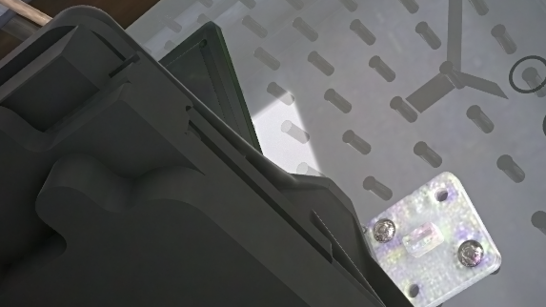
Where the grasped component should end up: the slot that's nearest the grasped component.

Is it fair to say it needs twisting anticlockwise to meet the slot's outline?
Yes

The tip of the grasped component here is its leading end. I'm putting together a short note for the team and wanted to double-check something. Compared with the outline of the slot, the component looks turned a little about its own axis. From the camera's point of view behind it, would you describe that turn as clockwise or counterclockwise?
Clockwise

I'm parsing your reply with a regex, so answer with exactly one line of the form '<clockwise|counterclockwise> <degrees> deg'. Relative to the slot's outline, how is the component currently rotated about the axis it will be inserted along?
clockwise 16 deg

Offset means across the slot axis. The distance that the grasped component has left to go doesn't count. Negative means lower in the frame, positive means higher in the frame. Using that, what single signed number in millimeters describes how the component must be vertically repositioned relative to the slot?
+8 mm
